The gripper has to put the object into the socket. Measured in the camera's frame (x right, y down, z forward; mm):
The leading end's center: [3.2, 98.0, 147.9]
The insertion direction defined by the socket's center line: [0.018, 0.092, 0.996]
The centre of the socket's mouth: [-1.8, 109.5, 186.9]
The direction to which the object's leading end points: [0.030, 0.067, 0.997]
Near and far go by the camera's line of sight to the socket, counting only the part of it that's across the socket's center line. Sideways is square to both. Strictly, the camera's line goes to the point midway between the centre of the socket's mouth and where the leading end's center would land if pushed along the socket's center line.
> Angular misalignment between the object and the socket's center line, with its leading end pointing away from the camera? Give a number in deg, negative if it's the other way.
-1

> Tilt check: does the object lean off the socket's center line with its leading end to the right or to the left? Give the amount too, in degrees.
1° right

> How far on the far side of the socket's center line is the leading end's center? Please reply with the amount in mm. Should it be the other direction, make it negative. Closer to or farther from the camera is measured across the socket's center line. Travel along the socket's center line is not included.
-8.0

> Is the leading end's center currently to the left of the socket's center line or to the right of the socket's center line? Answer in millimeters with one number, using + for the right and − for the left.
+5.5
